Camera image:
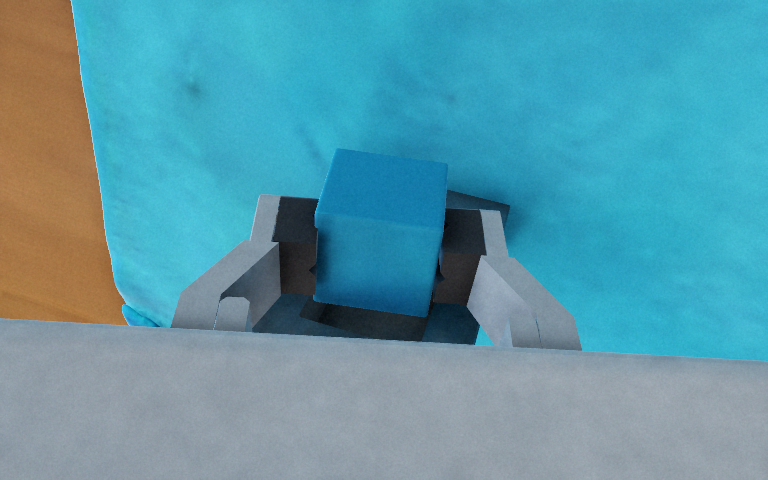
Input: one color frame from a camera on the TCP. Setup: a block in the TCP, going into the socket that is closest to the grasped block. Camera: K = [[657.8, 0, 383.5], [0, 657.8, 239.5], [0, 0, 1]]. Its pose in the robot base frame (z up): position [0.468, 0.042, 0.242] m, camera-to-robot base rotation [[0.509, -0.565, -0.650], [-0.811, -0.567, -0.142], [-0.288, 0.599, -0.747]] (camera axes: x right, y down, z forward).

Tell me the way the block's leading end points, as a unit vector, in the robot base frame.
[-0.89, -0.45, -0.01]
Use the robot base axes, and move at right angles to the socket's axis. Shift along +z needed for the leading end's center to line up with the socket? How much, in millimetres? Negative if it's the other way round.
1.8
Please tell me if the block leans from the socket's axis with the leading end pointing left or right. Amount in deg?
0 deg
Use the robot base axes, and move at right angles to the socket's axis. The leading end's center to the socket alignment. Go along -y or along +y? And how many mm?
-y, 0.6 mm
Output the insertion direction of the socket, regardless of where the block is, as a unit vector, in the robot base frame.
[-0.90, -0.45, 0.00]
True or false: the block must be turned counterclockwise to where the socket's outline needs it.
False
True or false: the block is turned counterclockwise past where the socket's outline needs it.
True
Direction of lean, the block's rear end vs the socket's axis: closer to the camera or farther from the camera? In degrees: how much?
closer, 1 deg
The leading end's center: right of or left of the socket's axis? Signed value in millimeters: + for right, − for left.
-0.2
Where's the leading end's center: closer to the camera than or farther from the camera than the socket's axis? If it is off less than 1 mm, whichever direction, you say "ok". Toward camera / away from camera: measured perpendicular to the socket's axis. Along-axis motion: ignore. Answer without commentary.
farther
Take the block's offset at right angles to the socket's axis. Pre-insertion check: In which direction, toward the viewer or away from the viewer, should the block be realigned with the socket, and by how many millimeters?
Toward the viewer, 1.9 mm
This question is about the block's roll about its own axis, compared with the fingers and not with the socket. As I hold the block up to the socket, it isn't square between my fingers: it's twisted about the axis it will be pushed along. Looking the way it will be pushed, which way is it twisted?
Clockwise
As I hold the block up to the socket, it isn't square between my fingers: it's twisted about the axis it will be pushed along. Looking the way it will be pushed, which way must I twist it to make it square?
Counterclockwise
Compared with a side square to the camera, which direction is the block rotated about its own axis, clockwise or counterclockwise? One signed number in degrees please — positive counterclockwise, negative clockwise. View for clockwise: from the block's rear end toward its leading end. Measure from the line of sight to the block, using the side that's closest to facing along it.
-3
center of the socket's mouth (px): (374, 294)
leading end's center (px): (376, 273)
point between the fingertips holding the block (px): (378, 217)
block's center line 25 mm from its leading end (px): (384, 198)
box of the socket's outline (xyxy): [297, 245, 444, 351]
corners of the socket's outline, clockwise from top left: (337, 245), (444, 274), (417, 351), (297, 316)
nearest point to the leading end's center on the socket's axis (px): (376, 278)
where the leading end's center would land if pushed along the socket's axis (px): (374, 289)
